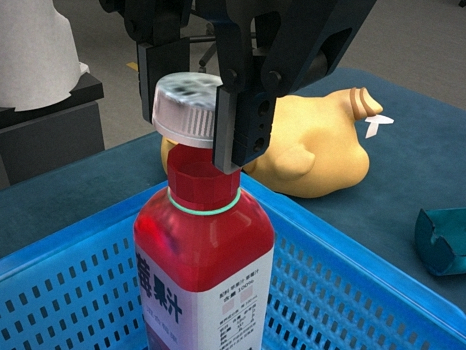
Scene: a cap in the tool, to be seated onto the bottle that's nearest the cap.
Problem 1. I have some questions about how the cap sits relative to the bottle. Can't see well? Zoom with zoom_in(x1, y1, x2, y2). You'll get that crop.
zoom_in(120, 40, 290, 210)
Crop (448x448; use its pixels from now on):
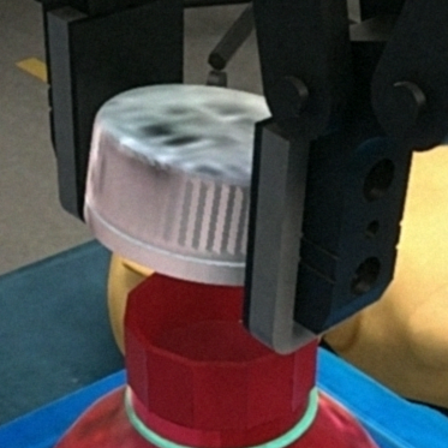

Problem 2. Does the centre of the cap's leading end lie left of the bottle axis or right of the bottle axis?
Left

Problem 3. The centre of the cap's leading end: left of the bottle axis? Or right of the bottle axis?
Left

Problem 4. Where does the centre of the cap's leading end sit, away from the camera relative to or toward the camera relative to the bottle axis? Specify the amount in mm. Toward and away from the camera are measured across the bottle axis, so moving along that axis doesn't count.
Toward, 2.8 mm

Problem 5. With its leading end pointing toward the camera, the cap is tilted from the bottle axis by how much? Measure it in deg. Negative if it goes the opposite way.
4.5

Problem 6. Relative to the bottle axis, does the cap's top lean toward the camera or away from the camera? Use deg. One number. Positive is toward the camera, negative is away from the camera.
-4.5

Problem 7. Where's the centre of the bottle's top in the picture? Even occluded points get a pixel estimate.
(222, 309)

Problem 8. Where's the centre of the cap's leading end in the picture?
(209, 224)

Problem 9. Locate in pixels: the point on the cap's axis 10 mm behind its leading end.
(217, 167)

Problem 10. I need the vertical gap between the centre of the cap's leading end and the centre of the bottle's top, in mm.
18.4 mm

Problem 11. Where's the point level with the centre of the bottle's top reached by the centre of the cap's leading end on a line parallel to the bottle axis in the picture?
(209, 318)

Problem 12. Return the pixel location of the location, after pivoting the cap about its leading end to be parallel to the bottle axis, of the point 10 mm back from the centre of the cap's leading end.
(208, 169)

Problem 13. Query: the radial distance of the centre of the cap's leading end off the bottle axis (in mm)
3.5 mm

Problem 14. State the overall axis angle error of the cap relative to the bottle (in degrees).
9.3 deg
